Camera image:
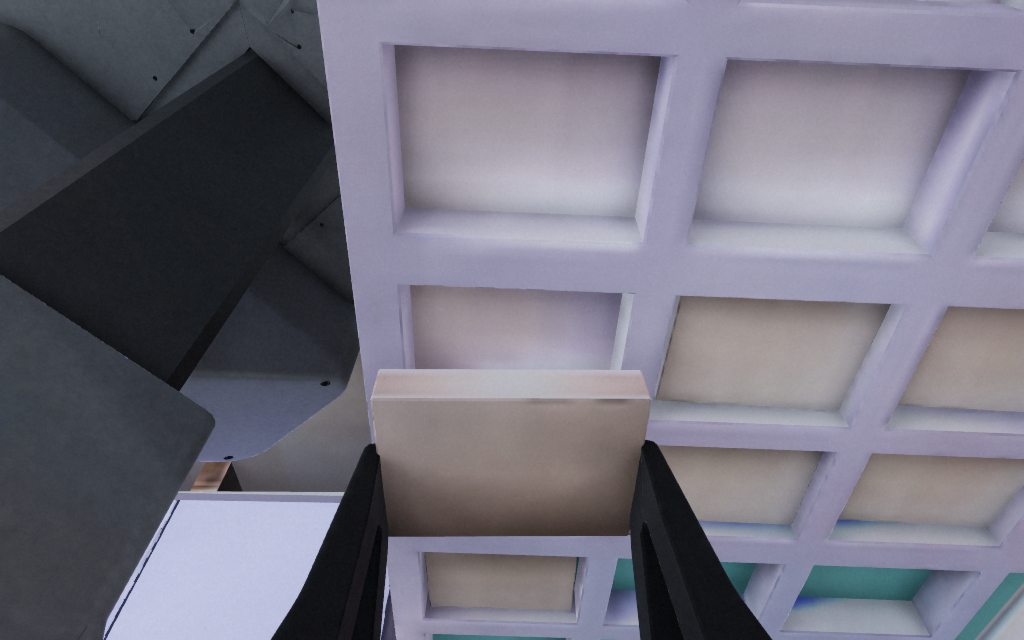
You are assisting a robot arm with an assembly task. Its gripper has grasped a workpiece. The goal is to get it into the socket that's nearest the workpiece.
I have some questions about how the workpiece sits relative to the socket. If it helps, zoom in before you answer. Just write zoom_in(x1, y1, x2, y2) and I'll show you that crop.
zoom_in(390, 210, 820, 640)
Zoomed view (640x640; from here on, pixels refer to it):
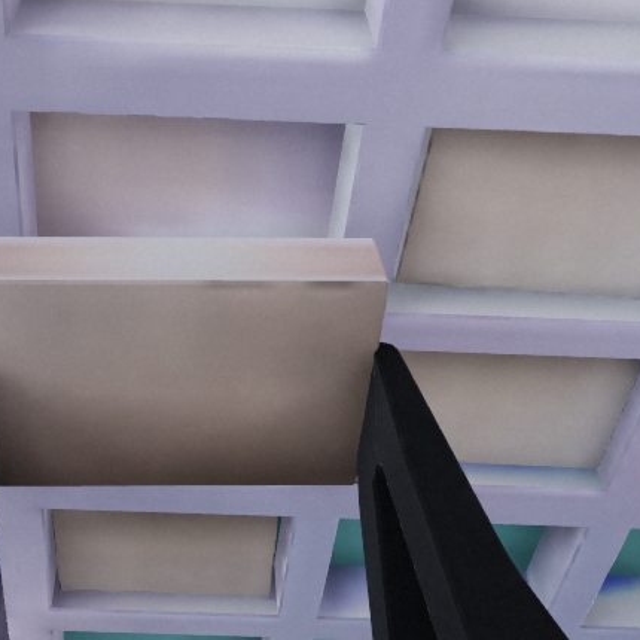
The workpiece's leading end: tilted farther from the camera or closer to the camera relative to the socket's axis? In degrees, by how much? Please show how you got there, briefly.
If it were straight, the workpiece would be seen about 46° from end-on
It's seen about 42° from end-on
Its back end leans 46 - 42 = 4° closer to the camera, so its leading end points farther from the camera
=> Farther, 4 degrees
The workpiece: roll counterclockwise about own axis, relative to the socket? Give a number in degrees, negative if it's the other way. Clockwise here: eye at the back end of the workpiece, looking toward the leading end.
1
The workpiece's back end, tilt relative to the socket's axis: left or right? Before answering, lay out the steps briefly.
Leading end at [177, 342]
10 mm back along its center line: [178, 392]
If it were straight, that would be at [175, 396]
The difference has a component of 2.8 px right
At about 7.42 px/mm, that's 2.8 / 7.42 = 0.4 mm
Its back end leans asin(0.4 / 10) = 2° that way, so its leading end points left
=> Right
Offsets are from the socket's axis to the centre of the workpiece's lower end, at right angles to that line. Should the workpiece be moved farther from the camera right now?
Yes
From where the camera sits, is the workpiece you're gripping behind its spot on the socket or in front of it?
In front
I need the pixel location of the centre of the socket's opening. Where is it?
[184, 218]
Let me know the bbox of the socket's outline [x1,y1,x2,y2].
[12, 110, 365, 312]
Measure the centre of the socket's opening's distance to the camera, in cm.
16.3 cm
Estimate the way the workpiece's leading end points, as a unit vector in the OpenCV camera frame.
[-0.02, -0.51, 0.86]
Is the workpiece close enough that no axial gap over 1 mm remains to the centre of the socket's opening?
No
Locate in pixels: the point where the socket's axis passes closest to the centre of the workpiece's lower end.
[180, 354]
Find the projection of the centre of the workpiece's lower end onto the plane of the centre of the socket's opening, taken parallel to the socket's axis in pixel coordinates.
[181, 207]
